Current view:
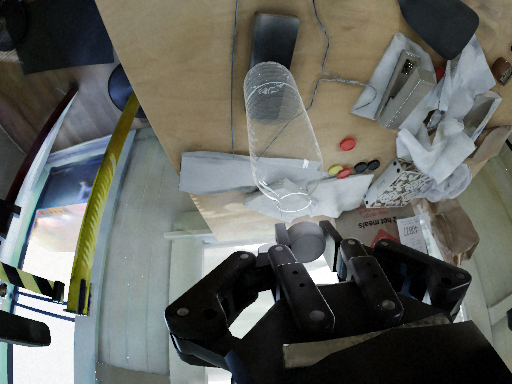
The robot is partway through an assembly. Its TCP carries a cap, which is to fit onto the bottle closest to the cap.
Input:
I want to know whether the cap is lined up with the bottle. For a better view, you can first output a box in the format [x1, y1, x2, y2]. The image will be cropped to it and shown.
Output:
[230, 170, 340, 280]
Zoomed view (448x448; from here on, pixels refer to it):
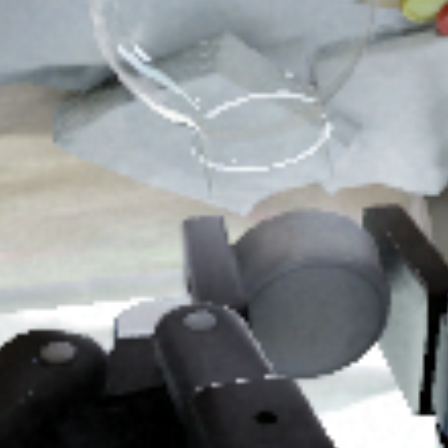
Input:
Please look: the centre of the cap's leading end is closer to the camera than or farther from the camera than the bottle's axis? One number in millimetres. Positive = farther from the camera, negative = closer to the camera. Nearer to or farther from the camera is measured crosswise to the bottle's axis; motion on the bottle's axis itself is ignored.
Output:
-7.1
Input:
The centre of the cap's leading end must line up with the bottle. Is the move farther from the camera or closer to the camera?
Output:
farther
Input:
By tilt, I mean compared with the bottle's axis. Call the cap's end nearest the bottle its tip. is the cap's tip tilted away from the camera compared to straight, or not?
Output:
yes
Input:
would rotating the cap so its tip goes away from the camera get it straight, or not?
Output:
no
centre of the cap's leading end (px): (298, 277)
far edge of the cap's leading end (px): (311, 337)
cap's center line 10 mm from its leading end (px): (309, 315)
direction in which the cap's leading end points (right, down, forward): [-0.01, -0.45, 0.89]
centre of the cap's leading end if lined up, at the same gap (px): (291, 293)
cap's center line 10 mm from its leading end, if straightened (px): (308, 332)
